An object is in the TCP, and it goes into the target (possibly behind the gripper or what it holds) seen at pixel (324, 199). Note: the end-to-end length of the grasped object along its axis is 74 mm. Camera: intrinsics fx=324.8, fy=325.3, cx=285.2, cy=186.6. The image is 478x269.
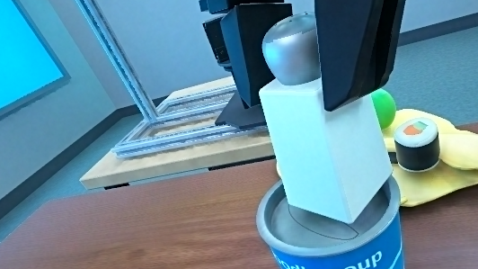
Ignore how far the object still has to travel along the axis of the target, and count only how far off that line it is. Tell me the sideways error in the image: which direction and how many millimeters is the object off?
Right, 8 mm

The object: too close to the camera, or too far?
Too far

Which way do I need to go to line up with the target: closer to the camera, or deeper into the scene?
Closer to the camera.

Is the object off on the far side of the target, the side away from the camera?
Yes
